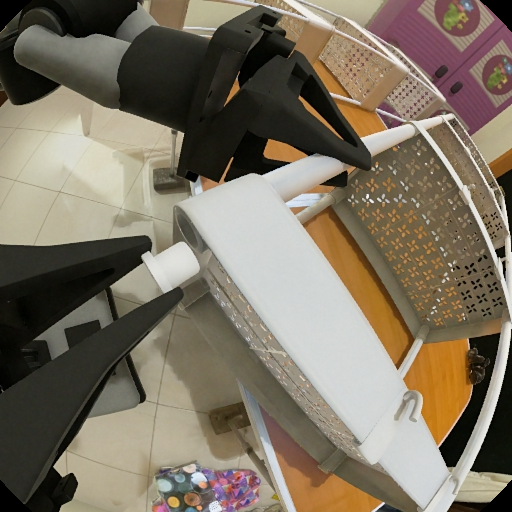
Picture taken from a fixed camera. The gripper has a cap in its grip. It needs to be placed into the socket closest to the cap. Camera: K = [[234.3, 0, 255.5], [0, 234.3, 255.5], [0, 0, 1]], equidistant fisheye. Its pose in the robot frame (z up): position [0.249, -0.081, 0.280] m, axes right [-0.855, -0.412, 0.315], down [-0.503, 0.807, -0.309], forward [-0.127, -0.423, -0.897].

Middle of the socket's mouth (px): [187, 231]
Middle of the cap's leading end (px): [190, 255]
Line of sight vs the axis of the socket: 75.4°
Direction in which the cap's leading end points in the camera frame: [0.75, -0.50, 0.42]
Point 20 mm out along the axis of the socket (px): [138, 260]
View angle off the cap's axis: 78.4°
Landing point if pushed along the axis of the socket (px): [196, 252]
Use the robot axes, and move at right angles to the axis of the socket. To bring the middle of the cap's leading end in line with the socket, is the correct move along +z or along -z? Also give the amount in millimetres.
5.5 mm +z
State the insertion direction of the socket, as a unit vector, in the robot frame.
[-0.44, -0.90, 0.00]
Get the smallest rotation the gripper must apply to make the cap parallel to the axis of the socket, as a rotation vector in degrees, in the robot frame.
[1, 0, 0]
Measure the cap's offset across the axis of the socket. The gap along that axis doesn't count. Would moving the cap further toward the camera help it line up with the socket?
Yes
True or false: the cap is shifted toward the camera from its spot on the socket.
False
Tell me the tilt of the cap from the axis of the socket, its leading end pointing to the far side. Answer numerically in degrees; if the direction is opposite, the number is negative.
-0.7
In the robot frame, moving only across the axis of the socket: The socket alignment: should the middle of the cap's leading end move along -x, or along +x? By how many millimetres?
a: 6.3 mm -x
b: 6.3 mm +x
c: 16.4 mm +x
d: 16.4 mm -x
b
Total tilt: 0.7°
